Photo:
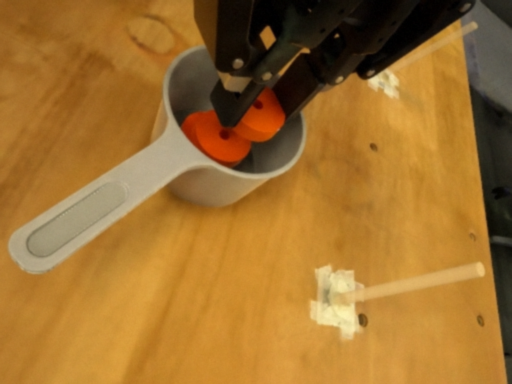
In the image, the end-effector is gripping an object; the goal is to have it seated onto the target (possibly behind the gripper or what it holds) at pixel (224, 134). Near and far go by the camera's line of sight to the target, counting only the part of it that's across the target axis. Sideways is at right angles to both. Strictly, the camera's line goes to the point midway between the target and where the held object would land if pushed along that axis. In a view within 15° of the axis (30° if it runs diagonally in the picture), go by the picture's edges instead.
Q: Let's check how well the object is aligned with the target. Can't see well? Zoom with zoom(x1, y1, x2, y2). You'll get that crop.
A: zoom(180, 80, 300, 200)
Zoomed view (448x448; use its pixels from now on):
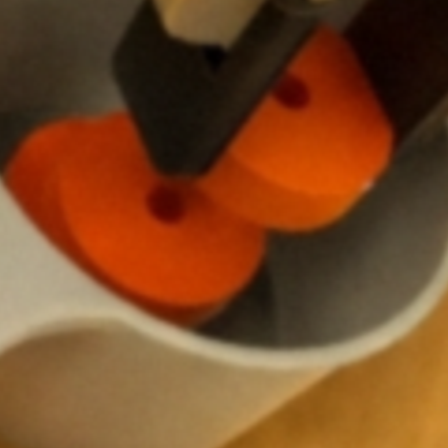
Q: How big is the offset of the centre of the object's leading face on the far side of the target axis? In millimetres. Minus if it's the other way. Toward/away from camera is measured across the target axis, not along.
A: +4.4
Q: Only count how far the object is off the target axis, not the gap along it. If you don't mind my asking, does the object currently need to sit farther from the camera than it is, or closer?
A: closer
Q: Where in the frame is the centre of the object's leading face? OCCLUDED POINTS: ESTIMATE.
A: (257, 130)
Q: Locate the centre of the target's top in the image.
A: (166, 204)
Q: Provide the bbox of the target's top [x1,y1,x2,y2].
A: [59, 110, 266, 302]
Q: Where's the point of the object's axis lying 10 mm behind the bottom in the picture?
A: (289, 89)
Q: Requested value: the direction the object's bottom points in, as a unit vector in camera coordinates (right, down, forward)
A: [-0.47, 0.44, 0.76]
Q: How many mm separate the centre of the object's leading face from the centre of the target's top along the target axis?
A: 22.0 mm
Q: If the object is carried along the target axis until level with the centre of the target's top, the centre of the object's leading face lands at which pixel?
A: (200, 204)
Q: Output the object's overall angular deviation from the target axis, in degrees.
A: 4 deg
